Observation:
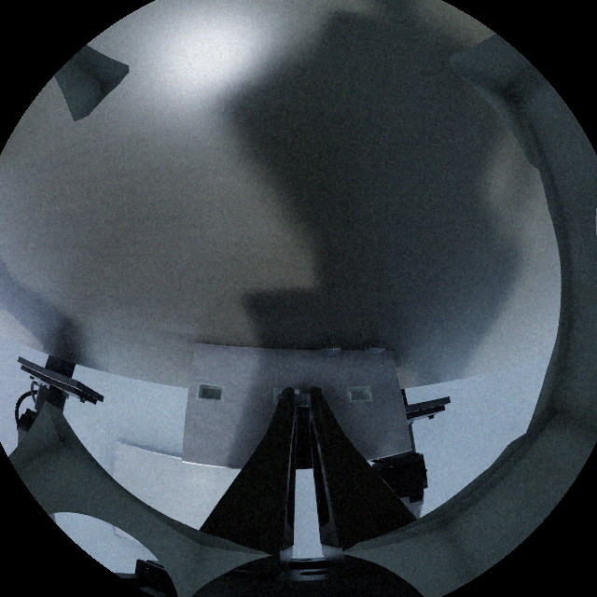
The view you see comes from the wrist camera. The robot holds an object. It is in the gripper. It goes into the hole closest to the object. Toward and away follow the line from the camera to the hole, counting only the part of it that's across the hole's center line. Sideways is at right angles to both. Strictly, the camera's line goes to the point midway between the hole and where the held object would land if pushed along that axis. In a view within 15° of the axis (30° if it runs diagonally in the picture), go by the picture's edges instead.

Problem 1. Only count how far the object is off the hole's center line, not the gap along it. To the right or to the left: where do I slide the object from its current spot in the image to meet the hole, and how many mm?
To the left, 6.8 mm
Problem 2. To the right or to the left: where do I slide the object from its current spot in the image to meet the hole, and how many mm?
To the left, 6.8 mm
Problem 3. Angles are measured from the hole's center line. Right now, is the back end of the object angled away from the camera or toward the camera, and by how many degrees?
Toward the camera, 16 degrees
